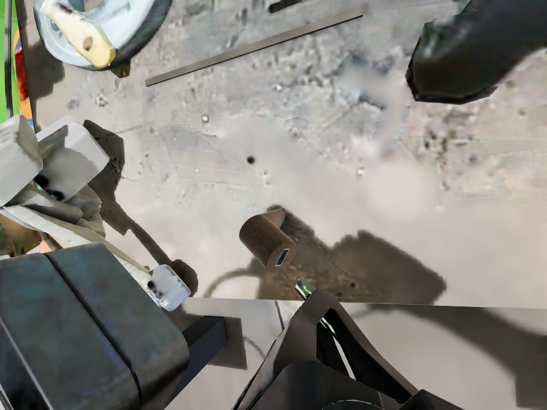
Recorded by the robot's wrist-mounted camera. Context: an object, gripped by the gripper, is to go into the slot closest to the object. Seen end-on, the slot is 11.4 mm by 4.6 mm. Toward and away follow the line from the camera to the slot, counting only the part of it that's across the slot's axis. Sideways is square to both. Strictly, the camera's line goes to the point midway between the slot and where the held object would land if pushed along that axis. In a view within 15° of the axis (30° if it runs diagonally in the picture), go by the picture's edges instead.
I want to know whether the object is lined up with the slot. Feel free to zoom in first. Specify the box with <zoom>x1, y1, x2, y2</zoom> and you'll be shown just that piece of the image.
<zoom>250, 230, 350, 330</zoom>
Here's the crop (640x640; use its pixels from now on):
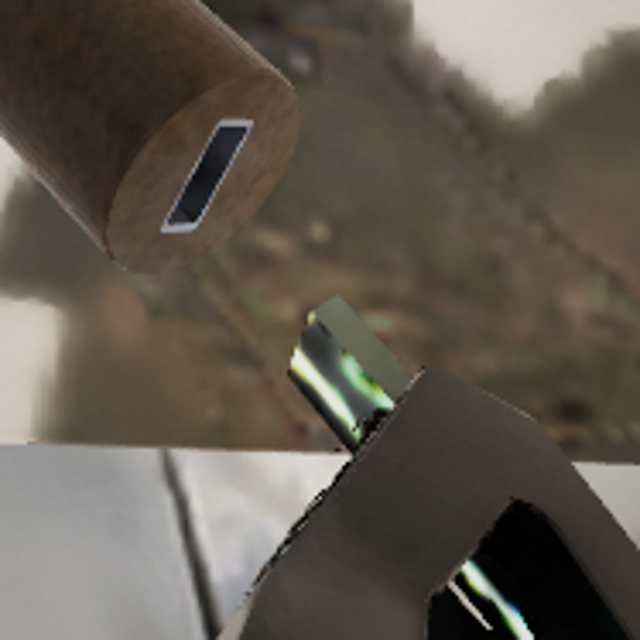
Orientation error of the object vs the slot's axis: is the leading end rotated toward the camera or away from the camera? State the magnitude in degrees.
toward, 6.1°
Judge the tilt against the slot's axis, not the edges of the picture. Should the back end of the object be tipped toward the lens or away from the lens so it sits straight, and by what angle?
Toward the lens, 6.1°
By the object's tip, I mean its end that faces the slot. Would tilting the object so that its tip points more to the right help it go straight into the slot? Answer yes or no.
no
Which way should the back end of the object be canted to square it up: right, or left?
It should be canted right.
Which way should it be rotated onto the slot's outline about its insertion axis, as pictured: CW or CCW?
CW
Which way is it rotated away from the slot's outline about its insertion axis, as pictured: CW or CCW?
CCW
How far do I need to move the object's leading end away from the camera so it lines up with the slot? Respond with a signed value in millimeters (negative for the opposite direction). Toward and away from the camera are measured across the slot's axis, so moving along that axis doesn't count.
-2
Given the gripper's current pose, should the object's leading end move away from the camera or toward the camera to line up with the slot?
toward
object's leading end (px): [312, 334]
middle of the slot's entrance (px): [207, 176]
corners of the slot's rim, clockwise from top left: [218, 126], [249, 126], [196, 223], [165, 225]
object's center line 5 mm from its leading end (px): [349, 377]
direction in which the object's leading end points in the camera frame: [-0.59, -0.58, 0.56]
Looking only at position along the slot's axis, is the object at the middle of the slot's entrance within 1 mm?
no
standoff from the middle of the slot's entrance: 18 mm
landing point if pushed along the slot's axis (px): [188, 207]
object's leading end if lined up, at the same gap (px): [332, 300]
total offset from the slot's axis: 4 mm
